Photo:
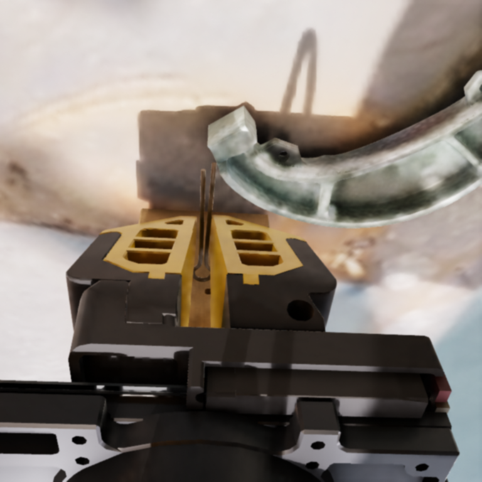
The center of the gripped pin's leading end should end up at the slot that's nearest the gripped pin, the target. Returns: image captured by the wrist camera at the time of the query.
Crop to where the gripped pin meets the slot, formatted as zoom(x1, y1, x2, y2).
zoom(120, 190, 240, 310)
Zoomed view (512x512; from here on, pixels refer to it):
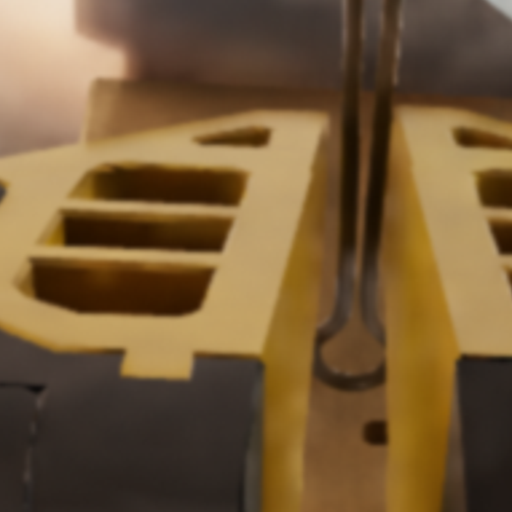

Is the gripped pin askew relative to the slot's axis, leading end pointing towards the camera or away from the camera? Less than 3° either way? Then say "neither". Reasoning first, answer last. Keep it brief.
If it were straight, the gripped pin would be seen about 47° from end-on
It's seen about 48° from end-on
Its back end leans 48 - 47 = 1° away from the camera, so its leading end points towards the camera
So: neither

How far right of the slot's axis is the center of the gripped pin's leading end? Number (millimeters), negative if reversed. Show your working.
Leading end at (351, 389), slot at (418, 433)
Gap along the axis ≈ 4.6 mm
Pushed straight in, it lands at (349, 428)
Its miss has a component of 68.8 px left
Scale that way ≈ 11.68 px/mm
Offset = 68.8 / 11.68 = 5.9 mm
So: -5.9
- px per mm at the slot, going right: 11.7
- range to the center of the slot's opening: 20.5 cm
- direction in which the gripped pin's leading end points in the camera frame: [-0.08, 0.79, 0.61]
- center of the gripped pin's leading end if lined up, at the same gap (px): (421, 394)
